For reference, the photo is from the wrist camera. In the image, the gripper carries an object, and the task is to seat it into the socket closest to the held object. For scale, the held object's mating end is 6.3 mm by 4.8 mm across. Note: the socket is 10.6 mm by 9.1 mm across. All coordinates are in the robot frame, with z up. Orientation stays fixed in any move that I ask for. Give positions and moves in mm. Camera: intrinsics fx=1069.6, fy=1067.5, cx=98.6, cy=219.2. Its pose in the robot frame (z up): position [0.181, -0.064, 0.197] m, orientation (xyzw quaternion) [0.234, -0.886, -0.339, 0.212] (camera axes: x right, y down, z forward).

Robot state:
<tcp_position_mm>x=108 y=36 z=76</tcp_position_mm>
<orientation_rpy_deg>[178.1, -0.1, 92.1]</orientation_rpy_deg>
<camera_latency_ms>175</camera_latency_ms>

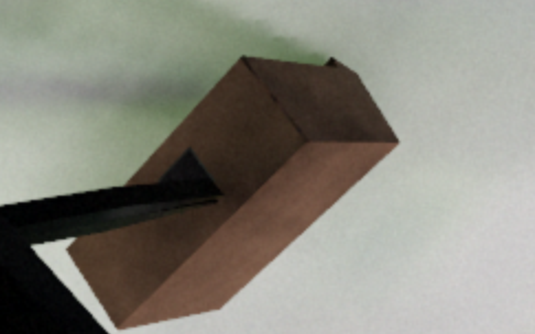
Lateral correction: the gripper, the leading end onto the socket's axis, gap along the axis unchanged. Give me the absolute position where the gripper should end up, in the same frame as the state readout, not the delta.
x=111 y=41 z=69
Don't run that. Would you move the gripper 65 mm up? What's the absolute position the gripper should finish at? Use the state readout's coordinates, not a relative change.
x=108 y=36 z=141
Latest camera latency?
175 ms
